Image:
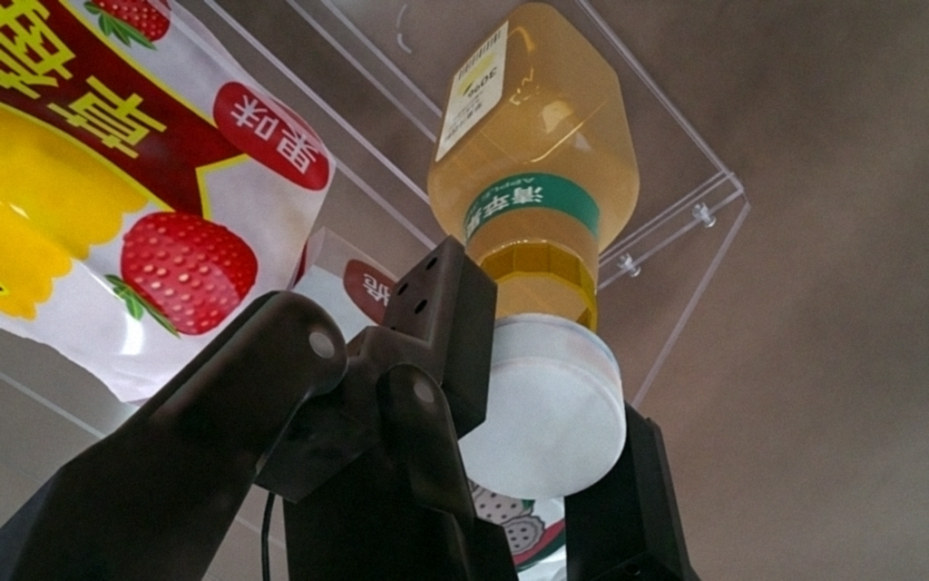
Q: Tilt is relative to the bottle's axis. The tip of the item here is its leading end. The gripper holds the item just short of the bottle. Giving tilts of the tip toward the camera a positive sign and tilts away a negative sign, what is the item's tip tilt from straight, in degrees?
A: -6°
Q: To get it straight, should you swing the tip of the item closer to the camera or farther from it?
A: closer
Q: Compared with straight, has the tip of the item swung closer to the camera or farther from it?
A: farther
